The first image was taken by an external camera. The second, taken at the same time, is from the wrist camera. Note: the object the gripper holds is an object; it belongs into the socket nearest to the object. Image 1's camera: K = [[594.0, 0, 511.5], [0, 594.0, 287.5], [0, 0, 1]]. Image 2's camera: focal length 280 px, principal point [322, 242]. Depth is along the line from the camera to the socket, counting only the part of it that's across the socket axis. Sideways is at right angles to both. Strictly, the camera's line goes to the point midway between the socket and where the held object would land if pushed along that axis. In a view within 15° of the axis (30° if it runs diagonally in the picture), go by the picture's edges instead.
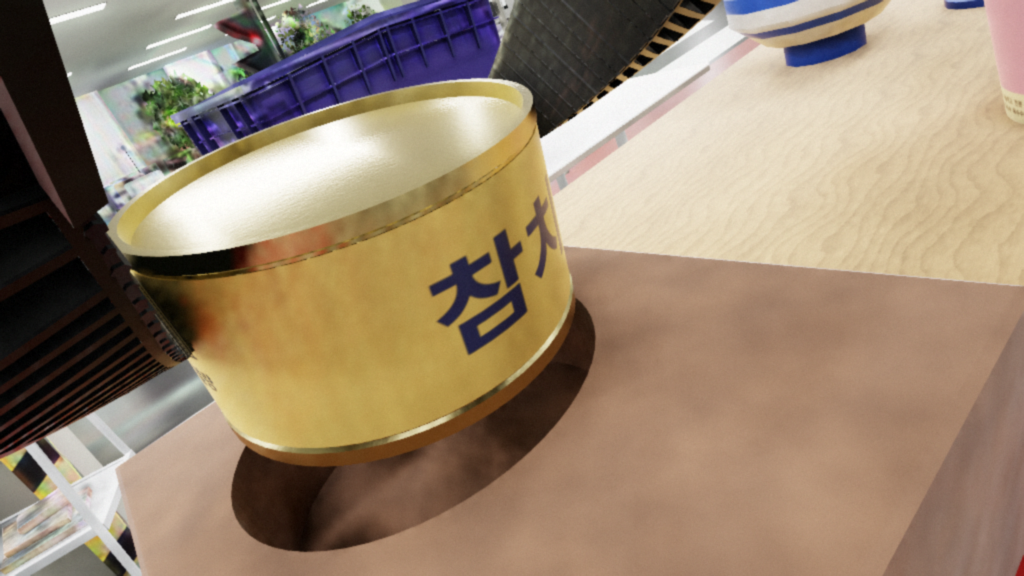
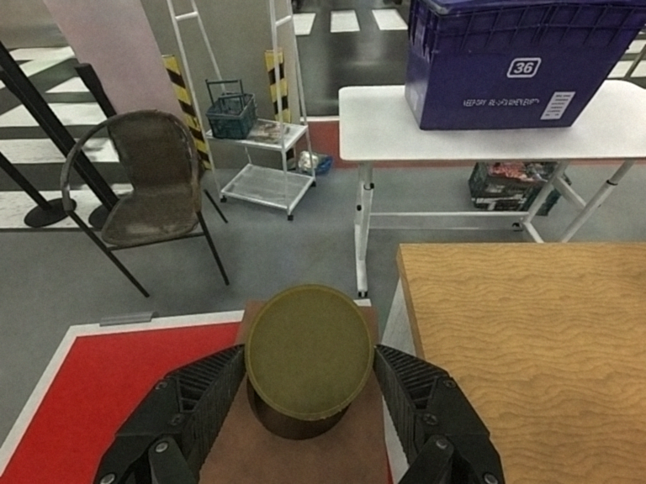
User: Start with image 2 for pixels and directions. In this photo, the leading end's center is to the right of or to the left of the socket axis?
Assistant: Right
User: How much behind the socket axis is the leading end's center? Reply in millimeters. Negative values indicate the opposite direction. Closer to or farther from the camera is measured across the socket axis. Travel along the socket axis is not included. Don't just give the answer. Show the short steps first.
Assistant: Image 2: leading end at [312, 357], socket at [301, 374]
Image 1: leading end at [401, 326], socket at [412, 385]
Let g be the gap along the axis, d the offset away from image 2's camera, and s the offset to the right in image 2
s ≈ 9.7 mm
In image 2 it looks 8.1 mm out along the axis: 0.32 g + 0.94 d - 0.07 s = 8.1
In image 1 it looks 11.9 mm out along the axis: 0.88 g + 0.38 d + 0.28 s = 11.9
Solving: g = 7.5 mm, d = 6.8 mm
Final answer: 6.8
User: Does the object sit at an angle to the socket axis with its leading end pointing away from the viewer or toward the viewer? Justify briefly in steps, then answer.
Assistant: If it were straight, the object would be seen about 21° from end-on
It's seen about 12° from end-on
Its upper end leans 21 - 12 = 9° toward the viewer, so its leading end points away from the viewer
Final answer: Away
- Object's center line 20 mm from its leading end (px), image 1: [368, 244]
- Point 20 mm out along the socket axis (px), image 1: [365, 302]
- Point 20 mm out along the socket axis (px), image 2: [298, 363]
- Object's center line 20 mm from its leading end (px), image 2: [310, 350]
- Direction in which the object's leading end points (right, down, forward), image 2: [0.00, 0.55, 0.83]
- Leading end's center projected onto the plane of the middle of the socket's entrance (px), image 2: [312, 361]
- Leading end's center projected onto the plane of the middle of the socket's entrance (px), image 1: [416, 354]
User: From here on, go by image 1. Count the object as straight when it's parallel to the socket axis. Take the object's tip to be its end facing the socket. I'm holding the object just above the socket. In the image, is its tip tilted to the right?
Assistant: No
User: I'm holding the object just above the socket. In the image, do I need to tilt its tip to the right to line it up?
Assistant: Yes
